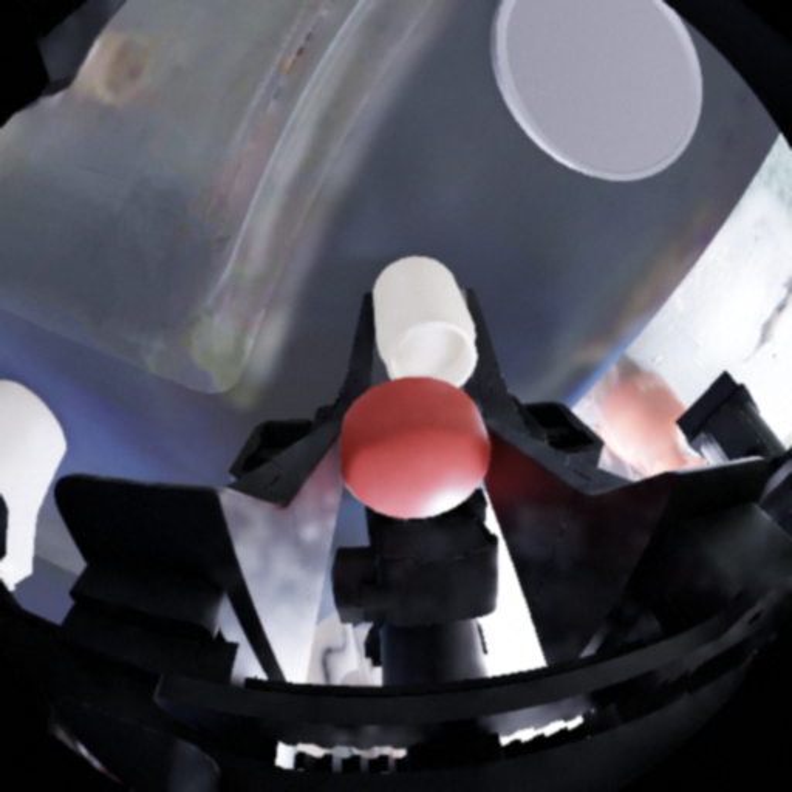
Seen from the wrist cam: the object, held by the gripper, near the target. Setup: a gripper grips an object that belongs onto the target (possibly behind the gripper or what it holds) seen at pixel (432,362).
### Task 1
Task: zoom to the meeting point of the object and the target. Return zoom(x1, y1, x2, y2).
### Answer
zoom(300, 280, 540, 520)
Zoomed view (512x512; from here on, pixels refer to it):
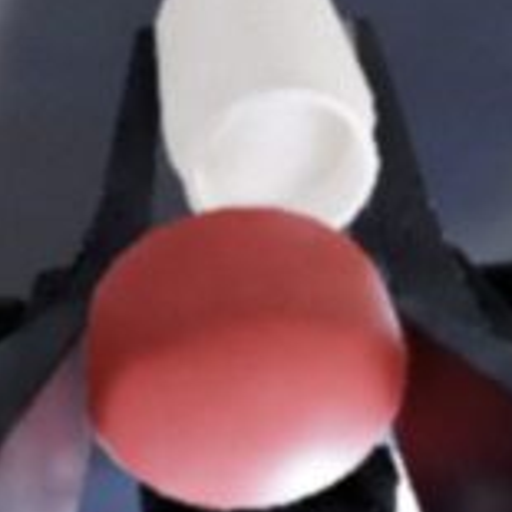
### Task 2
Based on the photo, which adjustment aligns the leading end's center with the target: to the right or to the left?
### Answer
Right
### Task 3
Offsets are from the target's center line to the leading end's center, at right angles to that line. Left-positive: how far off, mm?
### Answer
11.0 mm
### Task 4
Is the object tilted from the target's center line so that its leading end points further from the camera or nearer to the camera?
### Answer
Further
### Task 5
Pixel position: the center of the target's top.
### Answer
(282, 175)
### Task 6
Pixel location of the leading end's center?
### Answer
(238, 335)
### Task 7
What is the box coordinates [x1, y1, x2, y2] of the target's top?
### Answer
[185, 90, 376, 249]
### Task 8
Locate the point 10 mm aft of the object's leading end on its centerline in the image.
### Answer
(245, 386)
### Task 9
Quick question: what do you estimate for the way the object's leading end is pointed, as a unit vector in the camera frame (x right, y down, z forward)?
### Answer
[-0.06, -0.57, 0.82]
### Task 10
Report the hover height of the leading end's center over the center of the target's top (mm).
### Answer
36.6 mm
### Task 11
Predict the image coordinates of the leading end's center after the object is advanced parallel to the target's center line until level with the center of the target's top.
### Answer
(218, 180)
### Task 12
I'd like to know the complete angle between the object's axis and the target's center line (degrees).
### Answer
6 deg
